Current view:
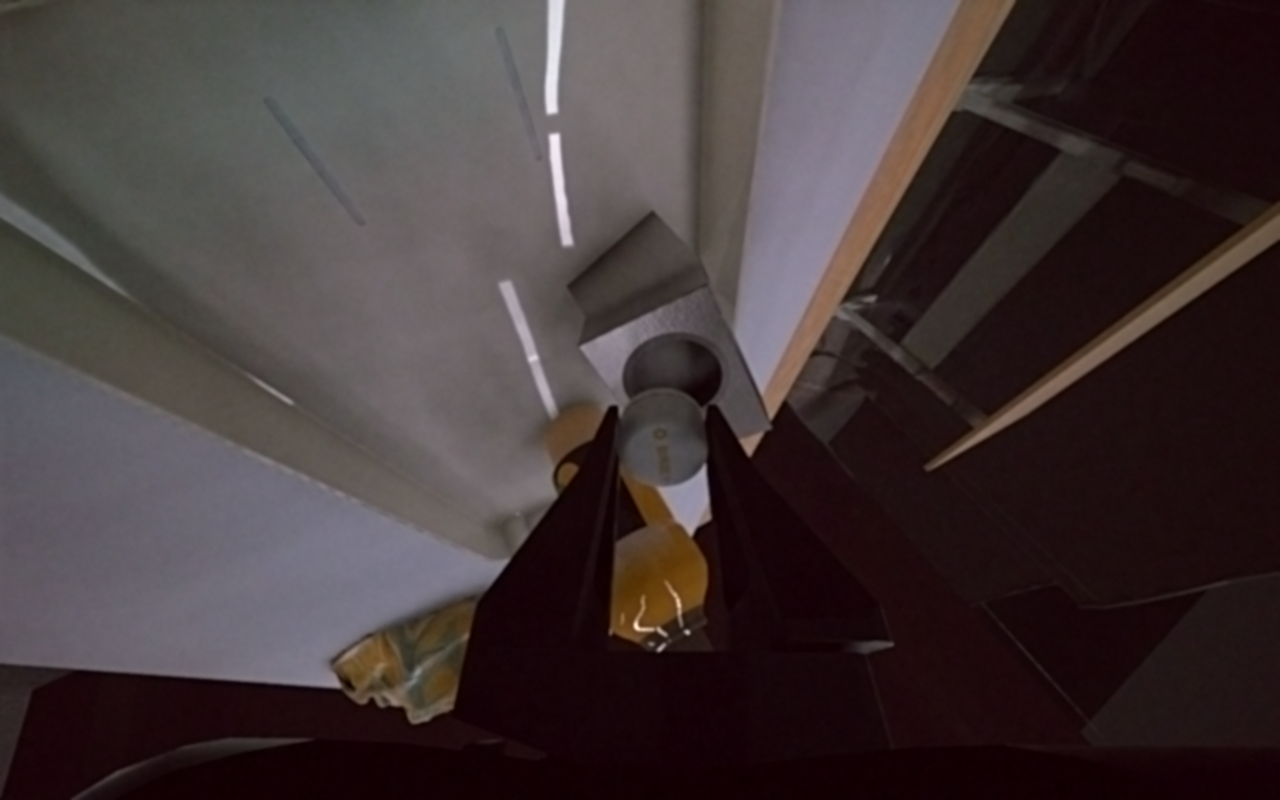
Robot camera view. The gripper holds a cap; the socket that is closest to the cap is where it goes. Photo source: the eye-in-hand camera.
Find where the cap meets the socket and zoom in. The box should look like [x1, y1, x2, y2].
[540, 250, 780, 490]
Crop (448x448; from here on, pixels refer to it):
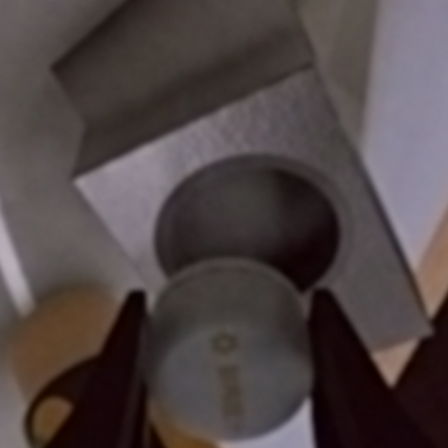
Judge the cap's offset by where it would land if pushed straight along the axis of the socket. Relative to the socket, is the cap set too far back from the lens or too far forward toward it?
Too far back from the lens, 7.8 mm.
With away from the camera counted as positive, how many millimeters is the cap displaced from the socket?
7.8 mm
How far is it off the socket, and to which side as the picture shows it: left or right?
6.2 mm to the left
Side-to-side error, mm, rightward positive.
-6.2 mm
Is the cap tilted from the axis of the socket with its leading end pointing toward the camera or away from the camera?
Away
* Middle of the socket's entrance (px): (253,242)
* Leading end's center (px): (226,323)
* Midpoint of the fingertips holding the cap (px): (228,307)
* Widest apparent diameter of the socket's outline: 174 px
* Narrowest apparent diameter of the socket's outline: 141 px
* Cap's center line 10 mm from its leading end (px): (228,354)
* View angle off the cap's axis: 36 degrees
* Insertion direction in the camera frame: [0.03, -0.62, 0.78]
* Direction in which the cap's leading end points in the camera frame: [0.01, -0.54, 0.84]
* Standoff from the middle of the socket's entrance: 0.0164 m
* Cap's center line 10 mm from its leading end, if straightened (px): (227,358)
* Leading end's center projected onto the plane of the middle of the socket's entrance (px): (225,272)
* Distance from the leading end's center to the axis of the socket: 0.0100 m
